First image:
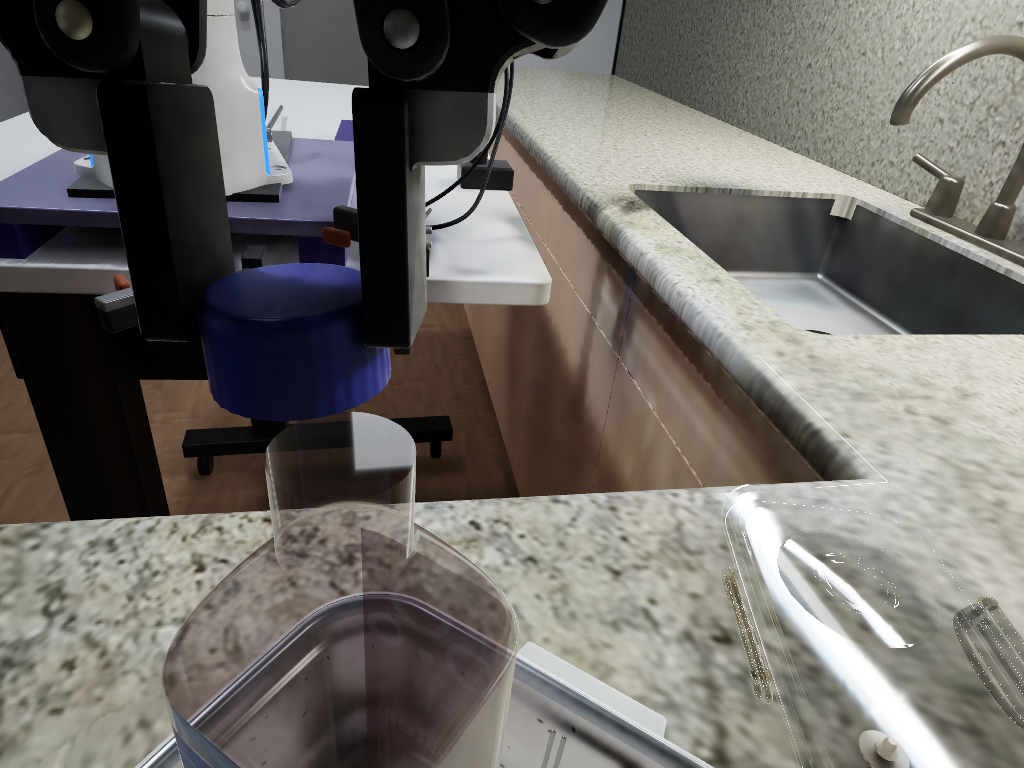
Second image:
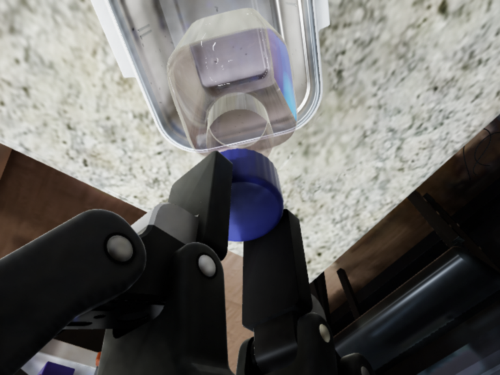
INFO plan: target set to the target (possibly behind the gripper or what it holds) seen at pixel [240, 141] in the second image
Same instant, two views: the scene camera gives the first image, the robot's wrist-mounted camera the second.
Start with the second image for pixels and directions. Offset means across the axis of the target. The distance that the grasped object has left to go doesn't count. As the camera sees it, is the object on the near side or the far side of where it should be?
the far side

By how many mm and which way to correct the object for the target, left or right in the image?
2.1 mm right

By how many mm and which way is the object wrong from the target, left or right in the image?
2.1 mm left

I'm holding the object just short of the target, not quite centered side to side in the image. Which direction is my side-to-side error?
Leftward.

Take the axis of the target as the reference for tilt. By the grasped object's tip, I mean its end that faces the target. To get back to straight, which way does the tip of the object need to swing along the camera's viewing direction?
Away from the camera

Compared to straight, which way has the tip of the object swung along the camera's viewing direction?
Toward the camera
